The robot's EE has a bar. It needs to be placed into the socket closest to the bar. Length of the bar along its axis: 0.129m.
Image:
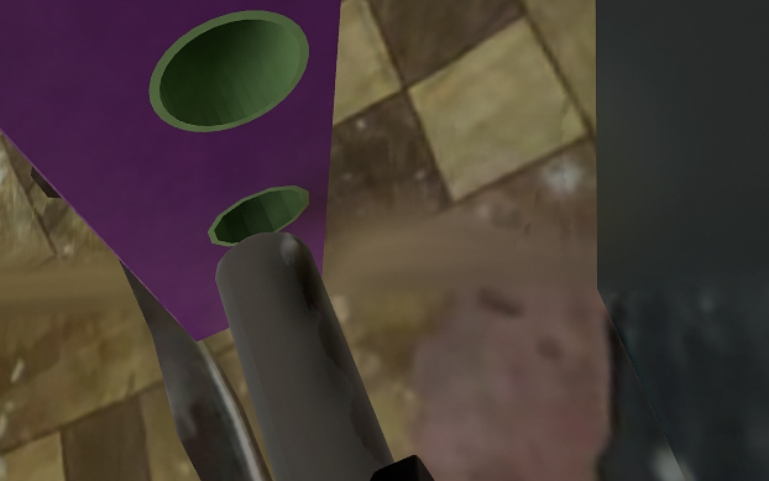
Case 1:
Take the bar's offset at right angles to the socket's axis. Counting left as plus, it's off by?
3.0 mm
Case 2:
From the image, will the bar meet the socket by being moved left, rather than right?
No
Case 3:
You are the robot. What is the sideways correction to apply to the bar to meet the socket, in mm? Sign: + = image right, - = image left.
+3.0 mm
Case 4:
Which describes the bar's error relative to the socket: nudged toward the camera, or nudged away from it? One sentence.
It's nudged toward the camera.
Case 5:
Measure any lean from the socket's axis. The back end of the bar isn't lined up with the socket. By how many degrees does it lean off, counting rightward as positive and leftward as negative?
-4°
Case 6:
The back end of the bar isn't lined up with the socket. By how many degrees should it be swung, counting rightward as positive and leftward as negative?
+4°
